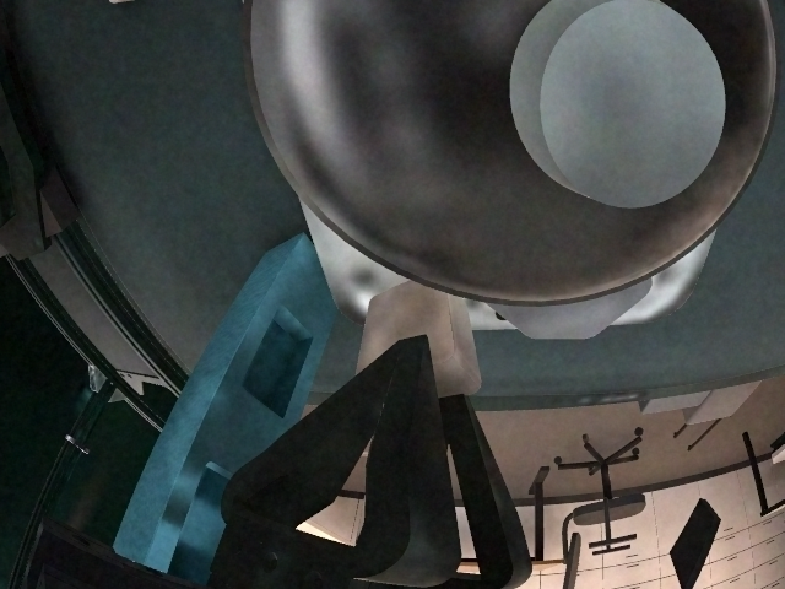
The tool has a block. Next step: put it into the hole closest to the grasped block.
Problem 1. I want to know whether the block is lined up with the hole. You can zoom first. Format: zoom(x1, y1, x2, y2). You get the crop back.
zoom(100, 190, 480, 570)
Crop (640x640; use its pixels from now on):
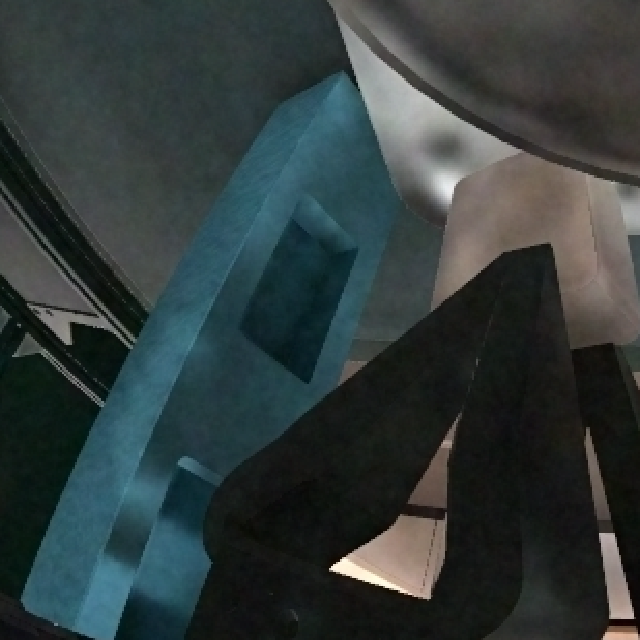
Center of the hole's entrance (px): [304, 283]
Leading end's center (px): [467, 271]
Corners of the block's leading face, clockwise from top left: [451, 181], [500, 234], [485, 368], [424, 319]
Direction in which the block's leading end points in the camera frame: [-0.83, 0.34, 0.43]
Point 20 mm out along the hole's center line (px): [362, 268]
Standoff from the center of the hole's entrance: 39.5 mm
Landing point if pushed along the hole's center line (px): [343, 300]
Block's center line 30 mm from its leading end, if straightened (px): [588, 240]
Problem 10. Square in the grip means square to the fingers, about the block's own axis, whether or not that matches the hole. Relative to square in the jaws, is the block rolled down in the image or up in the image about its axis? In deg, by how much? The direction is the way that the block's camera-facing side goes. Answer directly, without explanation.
Down, 1°
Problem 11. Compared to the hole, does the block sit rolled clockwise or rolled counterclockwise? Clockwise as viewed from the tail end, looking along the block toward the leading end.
Counterclockwise
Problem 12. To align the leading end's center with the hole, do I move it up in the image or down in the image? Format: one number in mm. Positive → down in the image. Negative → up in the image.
-6.6
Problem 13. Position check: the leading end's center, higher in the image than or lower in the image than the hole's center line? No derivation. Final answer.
Lower
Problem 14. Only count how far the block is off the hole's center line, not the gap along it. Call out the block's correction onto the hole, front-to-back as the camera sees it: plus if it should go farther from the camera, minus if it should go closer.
-12.4 mm
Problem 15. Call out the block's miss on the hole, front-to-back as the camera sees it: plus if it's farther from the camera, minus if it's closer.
+12.4 mm
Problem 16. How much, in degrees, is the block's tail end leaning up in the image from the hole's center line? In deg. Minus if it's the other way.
4
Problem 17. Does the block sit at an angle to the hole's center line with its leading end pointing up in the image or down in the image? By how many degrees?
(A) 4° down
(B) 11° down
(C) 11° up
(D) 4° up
A
